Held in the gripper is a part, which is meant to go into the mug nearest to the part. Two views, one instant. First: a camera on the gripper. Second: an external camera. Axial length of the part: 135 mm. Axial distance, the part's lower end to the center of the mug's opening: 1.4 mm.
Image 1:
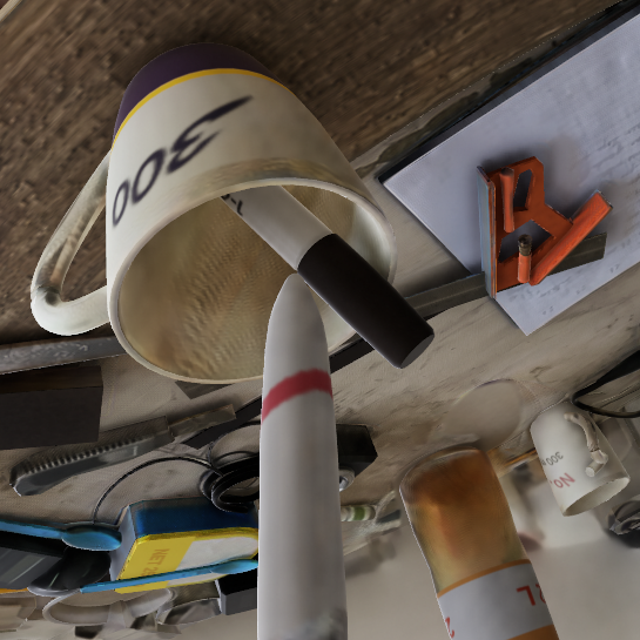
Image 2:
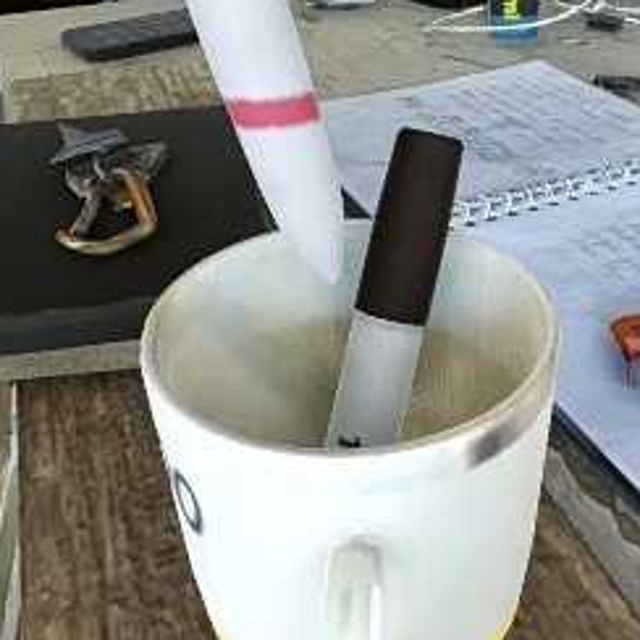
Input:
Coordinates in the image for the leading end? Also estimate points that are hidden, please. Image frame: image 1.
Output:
(294, 274)

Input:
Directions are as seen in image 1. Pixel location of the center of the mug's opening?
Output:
(256, 294)

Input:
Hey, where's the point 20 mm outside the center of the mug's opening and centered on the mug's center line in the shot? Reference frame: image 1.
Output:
(275, 348)

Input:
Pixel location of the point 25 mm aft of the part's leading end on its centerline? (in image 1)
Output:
(296, 337)

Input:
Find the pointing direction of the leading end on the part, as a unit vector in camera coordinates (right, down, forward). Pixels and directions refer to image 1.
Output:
[-0.02, -0.80, 0.60]

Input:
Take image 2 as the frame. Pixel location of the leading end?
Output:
(333, 282)

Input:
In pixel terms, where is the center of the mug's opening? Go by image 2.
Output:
(349, 318)

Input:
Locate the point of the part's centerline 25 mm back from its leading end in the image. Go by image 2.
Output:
(303, 194)

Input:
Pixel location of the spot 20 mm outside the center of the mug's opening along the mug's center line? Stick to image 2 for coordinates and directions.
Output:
(345, 232)

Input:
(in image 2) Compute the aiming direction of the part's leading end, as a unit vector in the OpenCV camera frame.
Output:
[0.23, 0.78, 0.58]

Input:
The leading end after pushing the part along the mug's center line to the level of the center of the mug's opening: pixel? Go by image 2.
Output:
(334, 288)

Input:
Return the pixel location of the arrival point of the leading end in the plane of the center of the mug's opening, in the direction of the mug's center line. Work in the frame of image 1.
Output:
(293, 271)

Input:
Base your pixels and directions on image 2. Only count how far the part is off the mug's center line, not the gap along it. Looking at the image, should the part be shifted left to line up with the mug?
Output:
No

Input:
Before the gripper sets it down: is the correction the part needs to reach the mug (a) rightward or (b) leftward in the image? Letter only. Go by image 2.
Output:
a

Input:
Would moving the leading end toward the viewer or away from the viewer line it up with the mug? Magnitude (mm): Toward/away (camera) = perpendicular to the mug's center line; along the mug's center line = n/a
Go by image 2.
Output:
12 mm toward

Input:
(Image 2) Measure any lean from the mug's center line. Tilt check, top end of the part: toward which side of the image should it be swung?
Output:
Right

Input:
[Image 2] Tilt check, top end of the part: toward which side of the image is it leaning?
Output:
Left

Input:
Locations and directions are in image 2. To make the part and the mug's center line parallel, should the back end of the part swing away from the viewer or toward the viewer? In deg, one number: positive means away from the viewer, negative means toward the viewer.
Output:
13

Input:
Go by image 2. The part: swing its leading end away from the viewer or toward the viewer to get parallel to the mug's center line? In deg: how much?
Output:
13° toward
